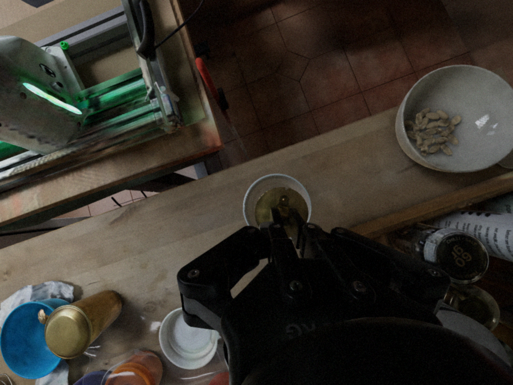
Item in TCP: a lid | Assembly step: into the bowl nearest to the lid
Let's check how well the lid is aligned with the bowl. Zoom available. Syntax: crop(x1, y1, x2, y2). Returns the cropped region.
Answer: crop(220, 150, 350, 280)
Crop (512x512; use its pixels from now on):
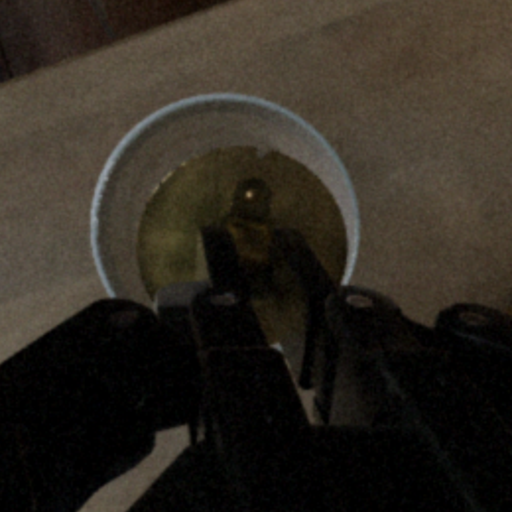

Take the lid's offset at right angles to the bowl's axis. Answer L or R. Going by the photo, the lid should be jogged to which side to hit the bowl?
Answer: L

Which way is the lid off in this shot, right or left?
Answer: It's off to the right.

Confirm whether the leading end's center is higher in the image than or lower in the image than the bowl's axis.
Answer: lower

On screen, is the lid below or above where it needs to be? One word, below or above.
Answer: below

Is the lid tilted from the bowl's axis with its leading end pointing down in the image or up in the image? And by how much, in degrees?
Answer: 12° up

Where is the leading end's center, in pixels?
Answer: (240, 248)

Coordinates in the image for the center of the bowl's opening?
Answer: (224, 227)

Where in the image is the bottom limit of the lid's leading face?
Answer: (239, 347)

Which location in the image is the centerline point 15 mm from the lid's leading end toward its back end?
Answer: (243, 264)

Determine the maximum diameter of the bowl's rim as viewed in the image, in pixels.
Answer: 258

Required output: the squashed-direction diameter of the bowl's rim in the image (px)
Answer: 253

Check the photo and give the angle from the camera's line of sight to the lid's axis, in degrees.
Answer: 16

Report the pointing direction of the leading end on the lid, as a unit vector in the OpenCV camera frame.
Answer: [0.08, -0.15, 0.99]

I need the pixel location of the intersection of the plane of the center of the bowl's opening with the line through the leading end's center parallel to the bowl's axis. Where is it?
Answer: (236, 243)

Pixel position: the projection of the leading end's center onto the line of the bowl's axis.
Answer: (226, 230)

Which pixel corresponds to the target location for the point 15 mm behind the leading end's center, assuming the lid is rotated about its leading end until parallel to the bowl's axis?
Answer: (243, 252)

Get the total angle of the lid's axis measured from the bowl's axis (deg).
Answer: 12
